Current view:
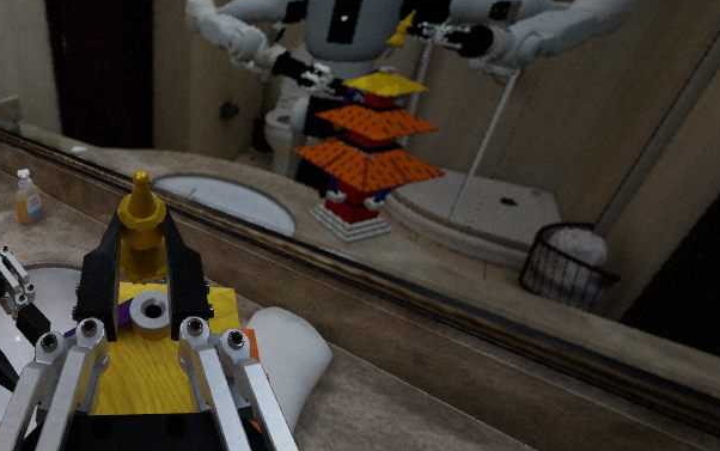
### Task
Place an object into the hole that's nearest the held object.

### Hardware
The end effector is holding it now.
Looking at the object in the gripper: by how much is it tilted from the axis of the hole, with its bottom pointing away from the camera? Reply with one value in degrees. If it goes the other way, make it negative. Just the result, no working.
+20.2
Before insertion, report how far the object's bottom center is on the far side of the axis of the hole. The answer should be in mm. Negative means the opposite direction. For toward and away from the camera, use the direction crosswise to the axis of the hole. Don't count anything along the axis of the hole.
+6.4
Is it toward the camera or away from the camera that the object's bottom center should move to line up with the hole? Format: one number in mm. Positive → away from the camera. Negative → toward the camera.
-6.4
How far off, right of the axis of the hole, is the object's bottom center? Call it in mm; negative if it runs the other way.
-5.2
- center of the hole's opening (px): x=153, y=308
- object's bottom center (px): x=143, y=282
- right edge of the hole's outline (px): x=165, y=307
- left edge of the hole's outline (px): x=141, y=308
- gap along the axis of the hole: 15.5 mm
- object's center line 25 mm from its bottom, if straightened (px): x=142, y=251
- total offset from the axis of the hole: 8.2 mm
